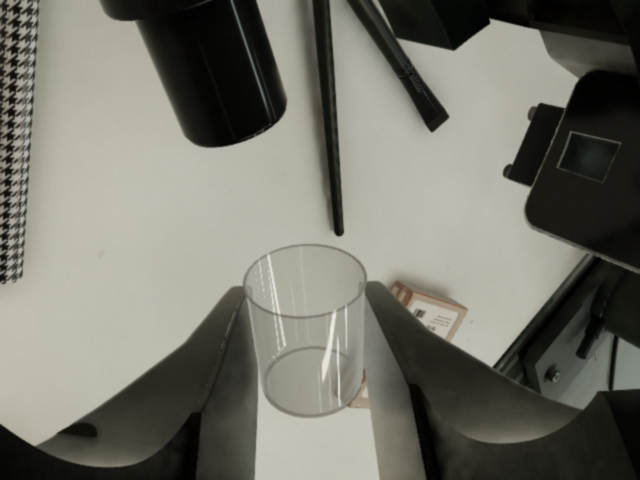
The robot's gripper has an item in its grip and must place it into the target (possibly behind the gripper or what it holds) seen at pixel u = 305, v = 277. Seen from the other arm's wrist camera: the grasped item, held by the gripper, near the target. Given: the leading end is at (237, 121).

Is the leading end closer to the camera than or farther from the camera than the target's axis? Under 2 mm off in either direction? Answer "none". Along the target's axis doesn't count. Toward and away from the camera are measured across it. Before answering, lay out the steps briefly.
Leading end at (237, 121), target at (305, 277)
Gap along the axis ≈ 33.8 mm
Pushed straight in, it lands at (258, 301)
Its miss has a component of 19.2 px closer to the camera
Scale that way ≈ 3.39 px/mm
Offset = 19.2 / 3.39 = 5.7 mm
Answer: closer
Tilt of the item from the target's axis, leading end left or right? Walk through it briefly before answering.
Leading end at (237, 121)
10 mm back along its center line: (214, 59)
If it were straight, that would be at (230, 55)
The difference has a component of 15.7 px left
At about 7.17 px/mm, that's 15.7 / 7.17 = 2.2 mm
Its back end leans asin(2.2 / 10) = 13° that way, so its leading end points right
Answer: right
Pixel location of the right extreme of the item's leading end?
(290, 106)
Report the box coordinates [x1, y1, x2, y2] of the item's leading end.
[186, 94, 290, 151]
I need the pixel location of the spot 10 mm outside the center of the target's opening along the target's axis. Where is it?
(301, 231)
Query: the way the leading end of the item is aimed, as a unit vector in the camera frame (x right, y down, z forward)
[0.26, 0.77, 0.59]
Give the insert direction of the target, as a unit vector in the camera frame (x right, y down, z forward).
[0.04, 0.83, 0.55]
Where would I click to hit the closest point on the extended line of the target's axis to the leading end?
(292, 102)
